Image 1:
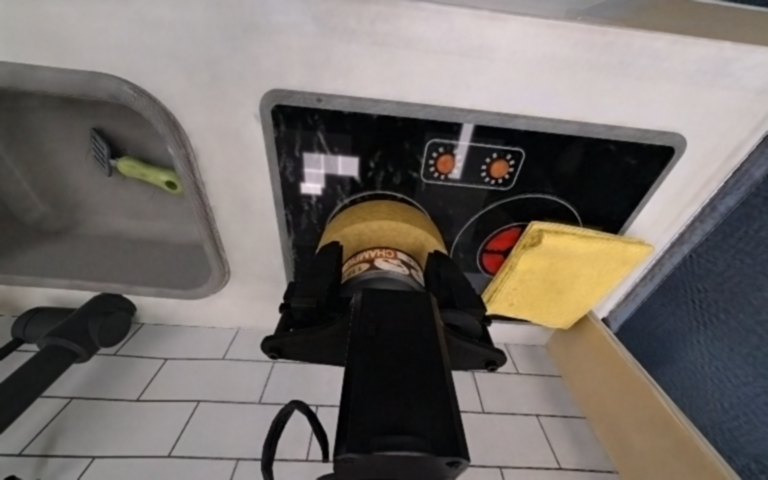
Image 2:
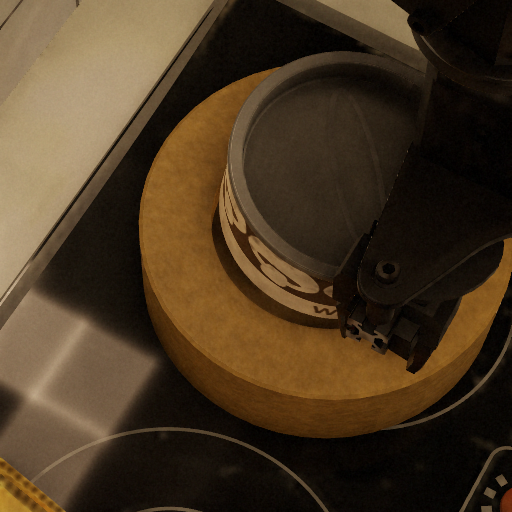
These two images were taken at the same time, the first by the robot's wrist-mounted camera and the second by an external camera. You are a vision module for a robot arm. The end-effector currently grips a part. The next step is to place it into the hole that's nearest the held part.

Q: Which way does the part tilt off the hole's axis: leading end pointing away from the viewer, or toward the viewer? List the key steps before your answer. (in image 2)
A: If it were straight, the part would be seen about 28° from end-on
It's seen about 26° from end-on
Its back end leans 28 - 26 = 2° toward the viewer, so its leading end points away from the viewer
=> Away

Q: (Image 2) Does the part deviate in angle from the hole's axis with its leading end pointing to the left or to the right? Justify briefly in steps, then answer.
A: Leading end at (333, 211)
30 mm back along its center line: (355, 164)
If it were straight, that would be at (341, 157)
The difference has a component of 14.0 px to the right
At about 3.89 px/mm, that's 14.0 / 3.89 = 3.6 mm
Its back end leans asin(3.6 / 30) = 7° that way, so its leading end points to the left
=> Left

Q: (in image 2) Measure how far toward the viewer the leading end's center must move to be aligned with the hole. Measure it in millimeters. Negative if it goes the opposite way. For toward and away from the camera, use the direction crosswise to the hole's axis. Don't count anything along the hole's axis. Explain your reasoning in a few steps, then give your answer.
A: Image 2: leading end at (333, 211), hole at (327, 221)
Image 1: leading end at (380, 286), hole at (381, 282)
Let g be the gap along the axis, d the offset away from image 2's camera, and s the offset to the right in image 2
s ≈ 1.0 mm
In image 2 it looks 3.0 mm out along the axis: 0.46 g + 0.89 d = 3.0
In image 1 it looks 3.3 mm out along the axis: 0.68 g + 0.2 d - 0.71 s = 3.3
Solving: g = 5.8 mm, d = 0.4 mm
=> 0.4
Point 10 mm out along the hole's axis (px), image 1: (381, 291)
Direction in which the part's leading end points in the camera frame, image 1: [-0.02, -0.44, 0.90]
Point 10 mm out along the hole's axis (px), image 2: (330, 204)
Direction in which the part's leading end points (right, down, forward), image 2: [-0.14, 0.37, 0.92]
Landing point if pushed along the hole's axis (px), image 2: (331, 220)
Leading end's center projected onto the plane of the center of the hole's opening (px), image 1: (380, 281)

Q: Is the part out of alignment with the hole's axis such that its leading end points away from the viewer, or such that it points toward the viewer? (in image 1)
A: Away
